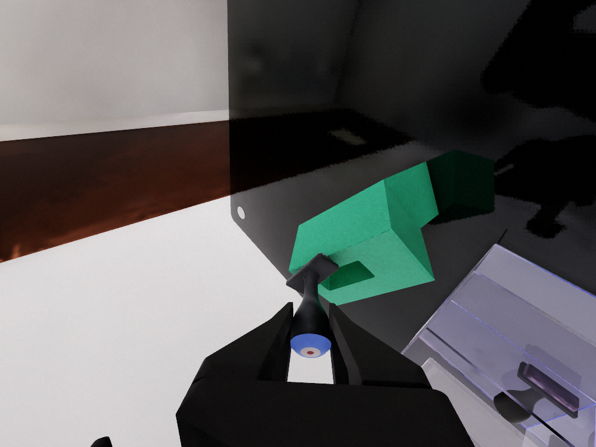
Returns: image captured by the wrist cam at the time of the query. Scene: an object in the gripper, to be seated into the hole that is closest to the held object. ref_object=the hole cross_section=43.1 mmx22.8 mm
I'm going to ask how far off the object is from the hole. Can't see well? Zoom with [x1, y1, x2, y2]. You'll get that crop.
[220, 170, 450, 400]
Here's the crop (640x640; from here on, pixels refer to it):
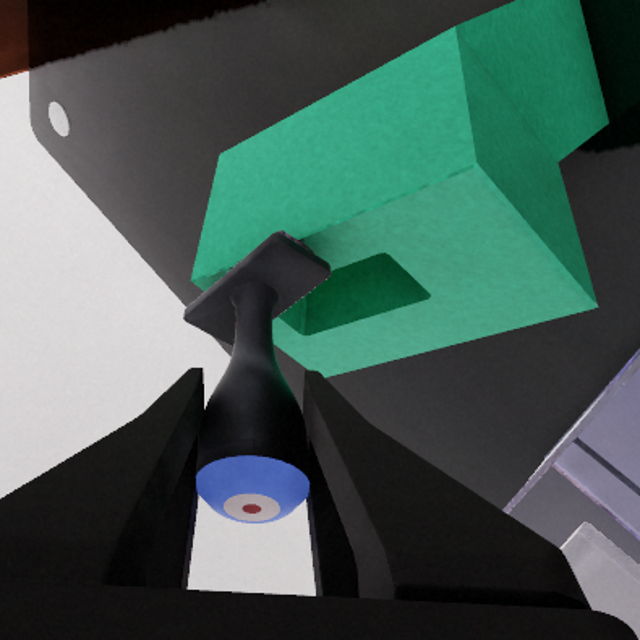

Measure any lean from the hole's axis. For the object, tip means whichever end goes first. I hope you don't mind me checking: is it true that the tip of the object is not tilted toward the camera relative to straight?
Yes

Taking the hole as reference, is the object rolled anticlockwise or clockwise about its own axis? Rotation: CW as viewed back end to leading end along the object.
anticlockwise

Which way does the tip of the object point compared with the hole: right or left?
Left

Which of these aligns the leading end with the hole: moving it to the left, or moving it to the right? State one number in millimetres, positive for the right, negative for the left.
23.4

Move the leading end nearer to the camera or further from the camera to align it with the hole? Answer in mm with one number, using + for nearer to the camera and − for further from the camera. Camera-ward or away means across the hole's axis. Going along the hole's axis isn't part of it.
-12.4

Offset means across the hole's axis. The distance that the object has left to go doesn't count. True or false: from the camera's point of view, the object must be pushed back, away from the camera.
True
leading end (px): (254, 273)
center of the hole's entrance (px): (340, 298)
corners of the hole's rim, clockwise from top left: (254, 298), (385, 251), (433, 297), (303, 337)
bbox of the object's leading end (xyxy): [197, 225, 316, 315]
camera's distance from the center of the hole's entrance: 19.2 cm
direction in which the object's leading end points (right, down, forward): [0.06, -0.59, 0.80]
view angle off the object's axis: 46.8 deg
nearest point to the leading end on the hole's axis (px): (340, 310)
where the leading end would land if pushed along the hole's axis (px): (256, 261)
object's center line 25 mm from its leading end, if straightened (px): (241, 360)
